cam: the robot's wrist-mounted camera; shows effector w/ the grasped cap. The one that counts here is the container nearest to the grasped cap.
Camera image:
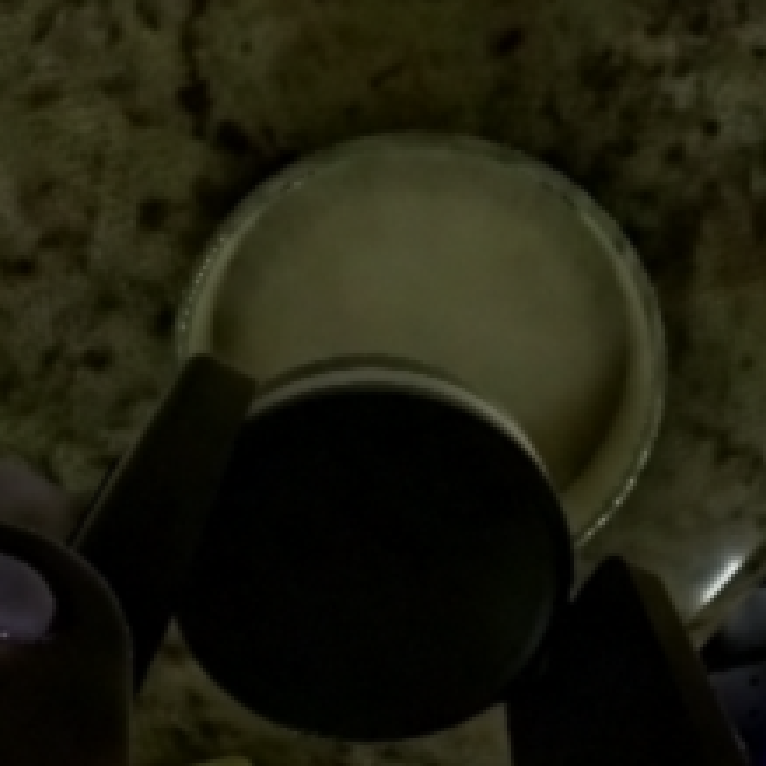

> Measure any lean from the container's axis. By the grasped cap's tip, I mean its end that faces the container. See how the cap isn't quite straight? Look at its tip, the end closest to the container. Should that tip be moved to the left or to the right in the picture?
Right
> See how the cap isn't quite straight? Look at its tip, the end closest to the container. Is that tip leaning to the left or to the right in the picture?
Left
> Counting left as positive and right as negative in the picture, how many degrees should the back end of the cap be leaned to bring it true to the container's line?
6°
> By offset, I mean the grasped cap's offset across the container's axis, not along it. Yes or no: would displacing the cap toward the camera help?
Yes
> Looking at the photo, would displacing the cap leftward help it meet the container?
No
